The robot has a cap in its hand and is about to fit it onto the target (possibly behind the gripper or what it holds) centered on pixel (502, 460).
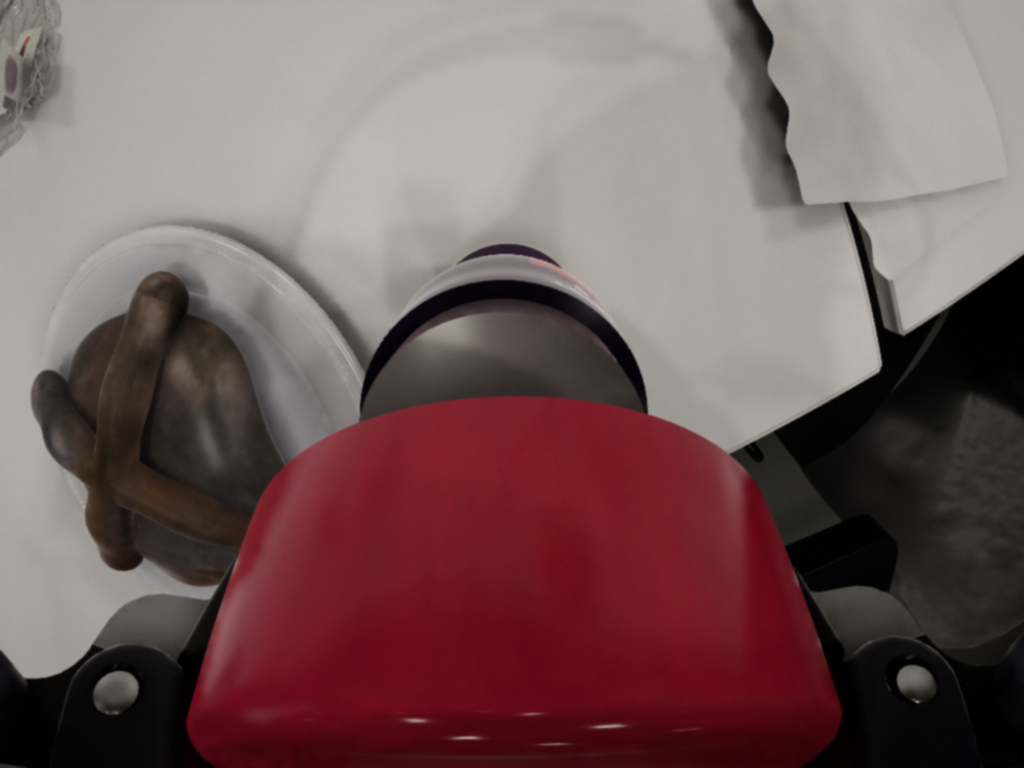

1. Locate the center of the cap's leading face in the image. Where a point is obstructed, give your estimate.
(512, 601)
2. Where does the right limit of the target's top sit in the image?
(648, 460)
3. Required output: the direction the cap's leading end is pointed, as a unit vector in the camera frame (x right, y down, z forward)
[-0.01, -0.58, 0.81]
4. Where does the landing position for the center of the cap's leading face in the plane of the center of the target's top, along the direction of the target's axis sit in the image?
(511, 470)
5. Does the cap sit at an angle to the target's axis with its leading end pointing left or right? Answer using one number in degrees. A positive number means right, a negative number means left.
-1
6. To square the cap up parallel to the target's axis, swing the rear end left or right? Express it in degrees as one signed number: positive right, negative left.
-1
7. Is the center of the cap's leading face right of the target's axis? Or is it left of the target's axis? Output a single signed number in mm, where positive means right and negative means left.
1
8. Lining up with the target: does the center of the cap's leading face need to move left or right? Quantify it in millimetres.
1 mm left
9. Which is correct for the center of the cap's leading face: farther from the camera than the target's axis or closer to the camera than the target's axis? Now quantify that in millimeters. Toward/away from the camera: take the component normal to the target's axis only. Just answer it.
2 mm farther
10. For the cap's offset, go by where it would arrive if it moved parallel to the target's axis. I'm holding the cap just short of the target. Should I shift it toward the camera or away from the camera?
I should shift it toward the camera.
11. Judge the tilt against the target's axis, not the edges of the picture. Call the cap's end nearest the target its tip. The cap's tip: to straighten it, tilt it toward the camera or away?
Away, by 17°.
